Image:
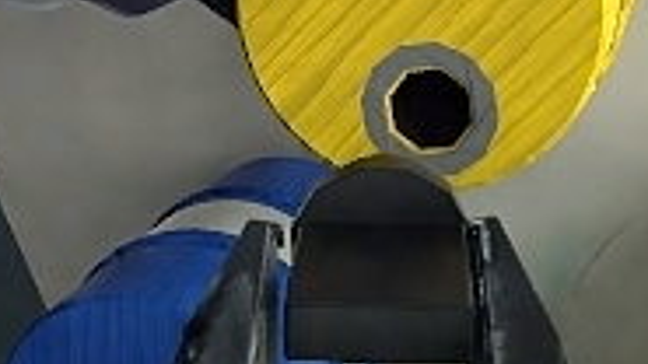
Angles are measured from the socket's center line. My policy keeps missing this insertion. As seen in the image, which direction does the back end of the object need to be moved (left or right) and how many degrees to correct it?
Left, 14 degrees
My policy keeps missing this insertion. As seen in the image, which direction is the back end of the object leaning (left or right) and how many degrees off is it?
Right, 14 degrees
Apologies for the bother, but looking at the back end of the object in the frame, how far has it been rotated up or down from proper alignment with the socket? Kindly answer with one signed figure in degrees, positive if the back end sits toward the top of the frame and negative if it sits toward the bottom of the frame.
-3°
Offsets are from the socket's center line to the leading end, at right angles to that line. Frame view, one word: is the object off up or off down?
down
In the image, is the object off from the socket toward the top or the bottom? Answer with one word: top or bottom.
bottom
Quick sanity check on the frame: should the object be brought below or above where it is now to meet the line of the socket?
Above
